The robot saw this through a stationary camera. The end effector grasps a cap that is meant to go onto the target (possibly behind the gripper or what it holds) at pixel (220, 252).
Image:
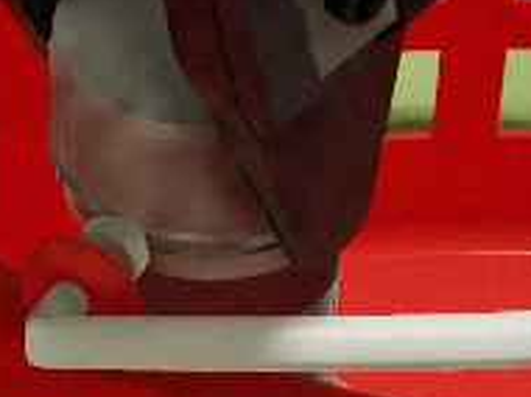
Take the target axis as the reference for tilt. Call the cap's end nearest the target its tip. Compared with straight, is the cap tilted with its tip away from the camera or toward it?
It's tilted with its tip away from the camera.
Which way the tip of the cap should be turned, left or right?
It should be turned to the left.
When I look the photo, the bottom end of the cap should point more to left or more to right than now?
left
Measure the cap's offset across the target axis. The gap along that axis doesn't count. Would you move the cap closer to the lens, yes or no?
Yes
